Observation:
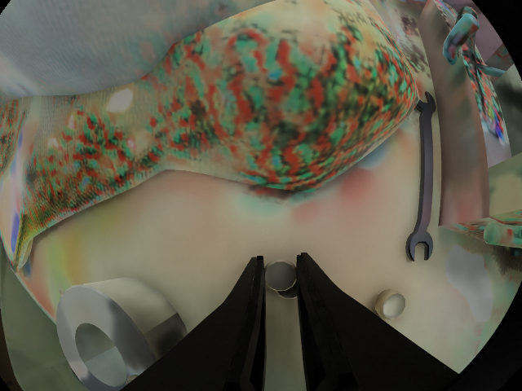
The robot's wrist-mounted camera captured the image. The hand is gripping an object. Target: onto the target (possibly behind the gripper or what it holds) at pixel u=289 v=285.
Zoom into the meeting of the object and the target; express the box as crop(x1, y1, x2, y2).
crop(230, 230, 330, 330)
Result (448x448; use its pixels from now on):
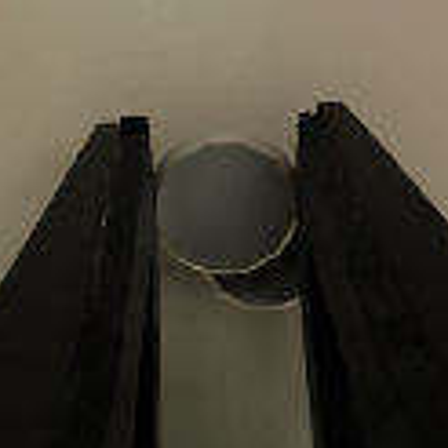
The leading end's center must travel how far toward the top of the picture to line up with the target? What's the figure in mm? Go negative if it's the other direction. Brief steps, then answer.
Leading end at (224, 196), target at (267, 247)
Gap along the axis ≈ 6.2 mm
Pushed straight on, it lands at (223, 188)
Its miss has a component of 60.0 px toward the top of the picture
Scale that way ≈ 8.52 px/mm
Offset = 60.0 / 8.52 = 7.0 mm
Final answer: -7.0
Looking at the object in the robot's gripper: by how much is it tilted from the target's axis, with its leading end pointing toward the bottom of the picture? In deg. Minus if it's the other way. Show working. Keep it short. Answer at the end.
Leading end at (224, 196)
10 mm back along its center line: (227, 224)
If it were straight, that would be at (226, 211)
The difference has a component of 13.5 px toward the bottom of the picture
At about 9.97 px/mm, that's 13.5 / 9.97 = 1.4 mm
Its rear end leans asin(1.4 / 10) = 8° that way, so its leading end points toward the top of the picture
Final answer: -8
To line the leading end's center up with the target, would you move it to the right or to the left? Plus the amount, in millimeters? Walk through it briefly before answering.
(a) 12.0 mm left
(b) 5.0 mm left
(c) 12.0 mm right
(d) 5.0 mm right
Leading end at (224, 196), target at (267, 247)
Gap along the axis ≈ 6.2 mm
Pushed straight on, it lands at (223, 188)
Its miss has a component of 44.1 px to the left
Scale that way ≈ 8.84 px/mm
Offset = 44.1 / 8.84 = 5.0 mm
Final answer: d
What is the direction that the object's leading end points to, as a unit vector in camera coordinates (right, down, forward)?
[0.06, 0.07, 1.00]
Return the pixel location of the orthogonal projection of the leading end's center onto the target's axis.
(270, 258)
